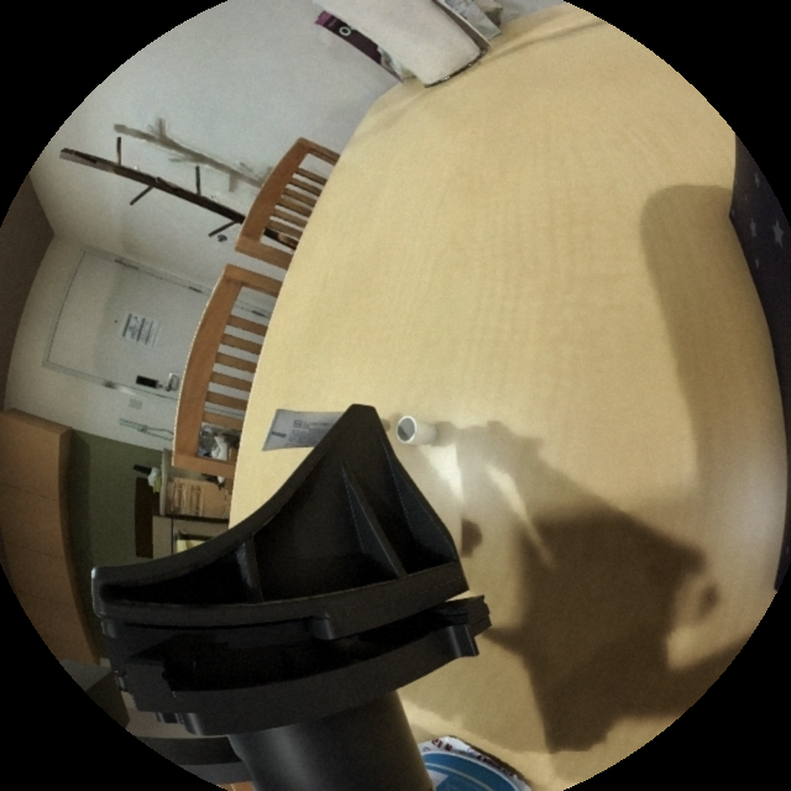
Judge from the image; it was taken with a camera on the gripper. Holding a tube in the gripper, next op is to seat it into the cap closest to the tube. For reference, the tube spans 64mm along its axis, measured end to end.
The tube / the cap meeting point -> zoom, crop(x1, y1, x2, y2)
crop(350, 350, 480, 480)
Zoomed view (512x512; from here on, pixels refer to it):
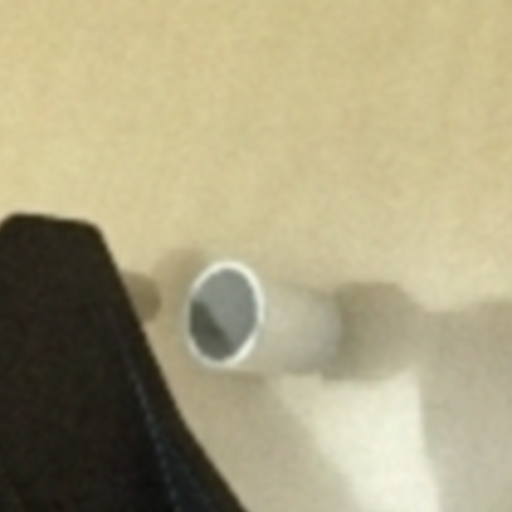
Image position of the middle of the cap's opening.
[222, 314]
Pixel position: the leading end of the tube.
[145, 299]
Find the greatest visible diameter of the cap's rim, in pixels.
92 px
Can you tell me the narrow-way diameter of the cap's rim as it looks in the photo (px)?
67 px
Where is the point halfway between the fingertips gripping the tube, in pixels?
[6, 271]
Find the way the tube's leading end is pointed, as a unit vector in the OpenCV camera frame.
[0.69, 0.02, 0.72]
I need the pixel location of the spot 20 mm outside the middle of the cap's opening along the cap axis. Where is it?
[116, 289]
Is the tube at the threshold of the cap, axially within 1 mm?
No
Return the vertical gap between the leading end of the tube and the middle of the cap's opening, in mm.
14 mm
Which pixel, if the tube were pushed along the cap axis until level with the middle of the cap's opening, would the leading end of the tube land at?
[219, 315]
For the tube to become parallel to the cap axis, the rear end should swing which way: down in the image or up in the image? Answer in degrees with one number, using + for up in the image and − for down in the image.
12.0
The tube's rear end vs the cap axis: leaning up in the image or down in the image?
Down
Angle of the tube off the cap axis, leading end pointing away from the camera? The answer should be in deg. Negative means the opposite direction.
2.8
